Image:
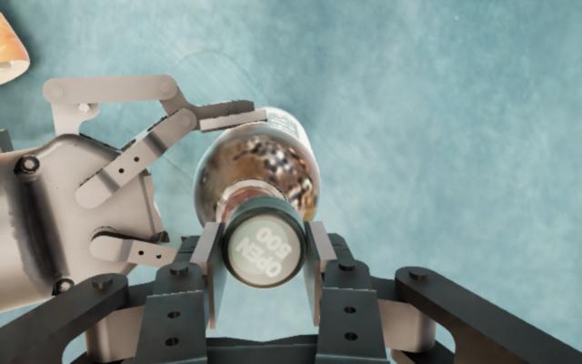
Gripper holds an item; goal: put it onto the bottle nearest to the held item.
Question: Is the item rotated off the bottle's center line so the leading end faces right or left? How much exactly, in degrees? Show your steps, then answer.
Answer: Leading end at [265, 232]
10 mm back along its center line: [264, 241]
If it were straight, that would be at [264, 242]
The difference has a component of 0.6 px right
At about 2.8 px/mm, that's 0.6 / 2.8 = 0.2 mm
Its back end leans asin(0.2 / 10) = 1° that way, so its leading end points left
Answer: 1° left
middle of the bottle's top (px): [249, 229]
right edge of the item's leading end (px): [303, 237]
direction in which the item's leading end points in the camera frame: [-0.05, -0.21, 0.98]
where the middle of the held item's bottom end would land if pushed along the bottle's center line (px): [265, 229]
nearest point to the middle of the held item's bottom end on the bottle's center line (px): [249, 232]
